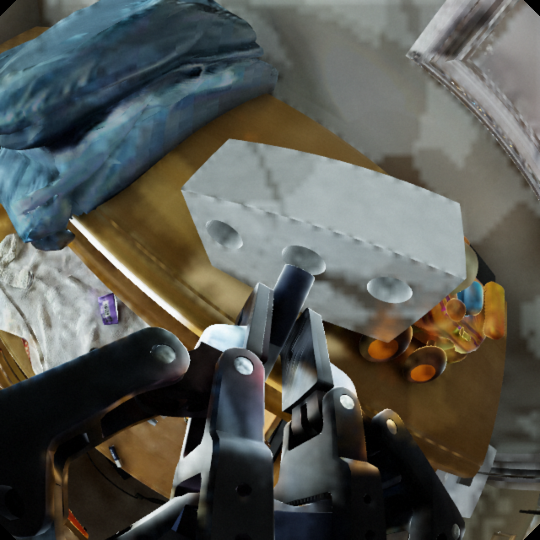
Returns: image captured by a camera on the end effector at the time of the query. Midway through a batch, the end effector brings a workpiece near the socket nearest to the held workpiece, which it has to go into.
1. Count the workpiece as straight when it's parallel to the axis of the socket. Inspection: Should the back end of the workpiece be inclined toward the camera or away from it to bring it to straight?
The back end should be inclined 19° toward the camera.

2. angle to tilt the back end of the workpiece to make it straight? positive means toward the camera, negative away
+19°
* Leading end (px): [300, 271]
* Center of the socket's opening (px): [303, 261]
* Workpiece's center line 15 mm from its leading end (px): [285, 302]
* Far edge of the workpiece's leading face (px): [299, 273]
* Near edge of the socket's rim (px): [308, 248]
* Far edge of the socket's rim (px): [298, 271]
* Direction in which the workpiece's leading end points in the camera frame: [0.43, -0.89, 0.15]
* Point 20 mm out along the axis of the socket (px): [286, 300]
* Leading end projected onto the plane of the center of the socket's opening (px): [303, 264]
